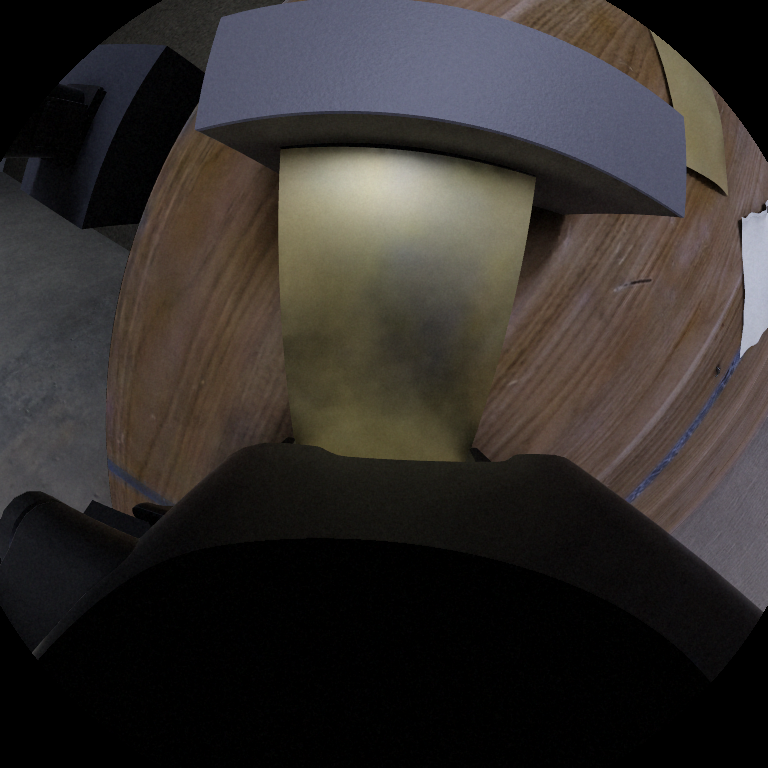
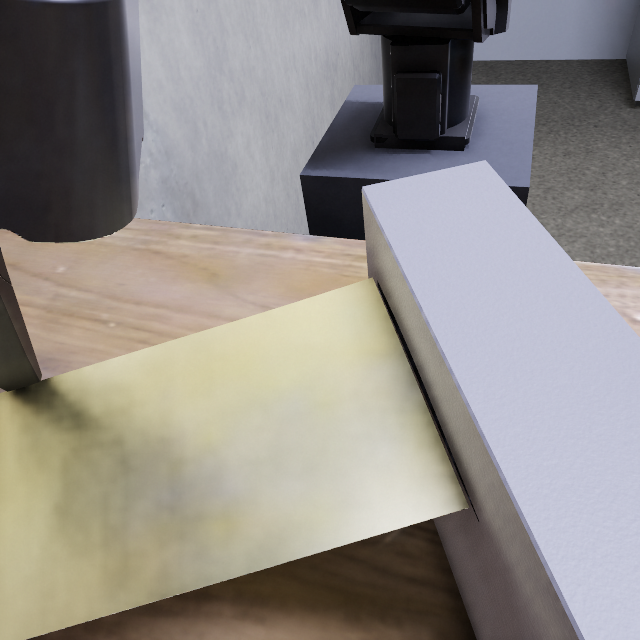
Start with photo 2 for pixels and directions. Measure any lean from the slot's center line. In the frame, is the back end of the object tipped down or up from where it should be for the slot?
down
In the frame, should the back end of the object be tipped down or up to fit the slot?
up
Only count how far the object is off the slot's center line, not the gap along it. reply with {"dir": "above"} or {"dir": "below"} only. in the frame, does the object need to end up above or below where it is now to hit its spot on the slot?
{"dir": "below"}
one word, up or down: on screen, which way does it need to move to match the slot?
down
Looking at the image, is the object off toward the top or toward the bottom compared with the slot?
It's off toward the top of the image.
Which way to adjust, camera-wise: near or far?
Far.
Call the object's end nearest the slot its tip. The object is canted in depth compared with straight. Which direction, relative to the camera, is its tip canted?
Toward the camera
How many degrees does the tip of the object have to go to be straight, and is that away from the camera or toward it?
4°, away from the camera
